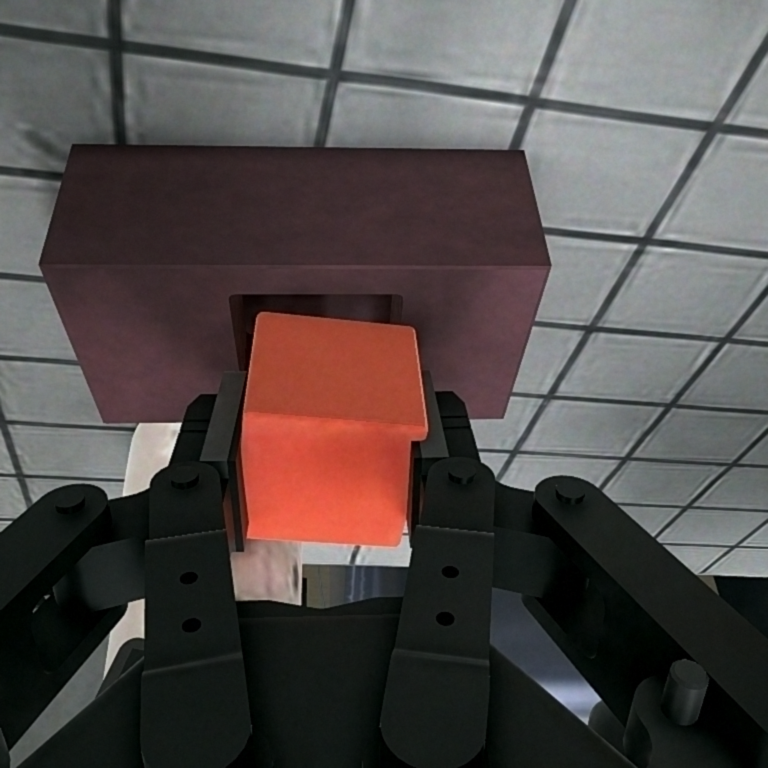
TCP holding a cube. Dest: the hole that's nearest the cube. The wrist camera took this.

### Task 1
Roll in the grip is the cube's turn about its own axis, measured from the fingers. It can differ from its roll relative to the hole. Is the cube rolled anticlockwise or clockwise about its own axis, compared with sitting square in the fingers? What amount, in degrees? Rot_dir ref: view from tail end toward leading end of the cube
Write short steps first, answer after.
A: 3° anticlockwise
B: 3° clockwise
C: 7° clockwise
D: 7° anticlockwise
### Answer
Across its leading end, its midline runs from (253, 372) to (403, 386)
Square in the fingers, that would run from (253, 380) to (404, 378)
So it's rolled about 7° clockwise
=> C

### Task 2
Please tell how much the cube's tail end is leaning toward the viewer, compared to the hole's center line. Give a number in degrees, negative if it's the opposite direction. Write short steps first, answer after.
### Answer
Leading end at (329, 379)
30 mm back along its center line: (327, 469)
If it were straight, that would be at (330, 493)
The difference has a component of 18.9 px toward the viewer
At about 2.35 px/mm, that's 18.9 / 2.35 = 8.0 mm
Its tail end leans asin(8.0 / 30) = 15° that way, so its leading end points away from the viewer
=> 15

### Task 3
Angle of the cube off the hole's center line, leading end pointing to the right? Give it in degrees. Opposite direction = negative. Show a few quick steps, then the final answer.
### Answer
Leading end at (329, 379)
30 mm back along its center line: (327, 469)
If it were straight, that would be at (330, 493)
The difference has a component of 2.6 px to the left
At about 4.8 px/mm, that's 2.6 / 4.8 = 0.5 mm
Its tail end leans asin(0.5 / 30) = 1° that way, so its leading end points to the right
=> 1

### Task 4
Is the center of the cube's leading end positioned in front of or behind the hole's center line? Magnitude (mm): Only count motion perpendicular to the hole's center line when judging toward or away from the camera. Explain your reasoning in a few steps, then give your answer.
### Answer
Leading end at (329, 379), hole at (317, 349)
Gap along the axis ≈ 9.6 mm
Pushed straight in, it lands at (328, 347)
Its miss has a component of 1.6 px toward the viewer
Scale that way ≈ 2.58 px/mm
Offset = 1.6 / 2.58 = 0.6 mm
=> In front, 0.6 mm

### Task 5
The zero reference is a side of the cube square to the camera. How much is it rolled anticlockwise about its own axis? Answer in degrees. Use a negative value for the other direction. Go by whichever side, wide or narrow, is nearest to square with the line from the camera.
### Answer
-6

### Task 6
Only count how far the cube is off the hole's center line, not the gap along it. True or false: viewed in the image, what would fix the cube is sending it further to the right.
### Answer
False

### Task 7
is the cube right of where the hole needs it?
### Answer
yes

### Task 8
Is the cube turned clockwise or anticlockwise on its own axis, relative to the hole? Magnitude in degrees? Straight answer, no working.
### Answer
Clockwise, 6°

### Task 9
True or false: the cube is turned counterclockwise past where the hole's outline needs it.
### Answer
False

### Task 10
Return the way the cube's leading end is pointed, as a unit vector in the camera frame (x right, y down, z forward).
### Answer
[-0.05, -0.62, 0.78]
